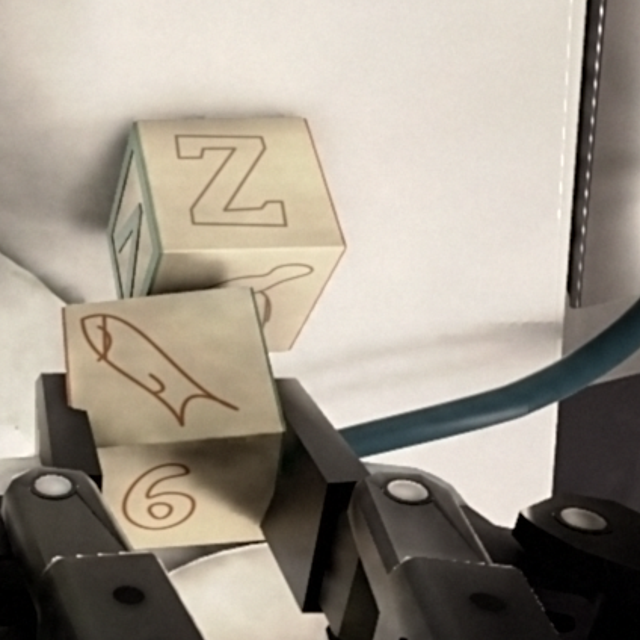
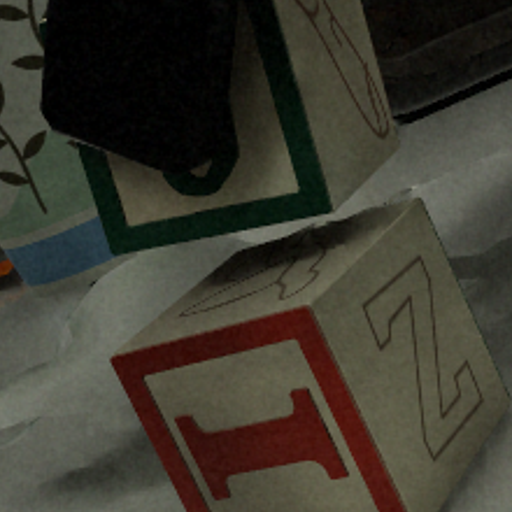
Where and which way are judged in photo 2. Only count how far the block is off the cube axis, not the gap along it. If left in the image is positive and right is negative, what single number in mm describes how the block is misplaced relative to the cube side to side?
-3.4 mm
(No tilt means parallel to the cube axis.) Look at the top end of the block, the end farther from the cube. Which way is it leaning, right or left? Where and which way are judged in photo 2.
Right
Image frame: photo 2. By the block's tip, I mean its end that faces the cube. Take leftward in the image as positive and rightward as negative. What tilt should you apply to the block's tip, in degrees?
-9°
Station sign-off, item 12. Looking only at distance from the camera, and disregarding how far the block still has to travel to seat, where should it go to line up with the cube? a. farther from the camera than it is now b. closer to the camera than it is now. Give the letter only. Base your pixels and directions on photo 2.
b
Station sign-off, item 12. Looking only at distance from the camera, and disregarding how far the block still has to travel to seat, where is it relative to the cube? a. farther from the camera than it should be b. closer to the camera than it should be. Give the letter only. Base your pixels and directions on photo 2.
a
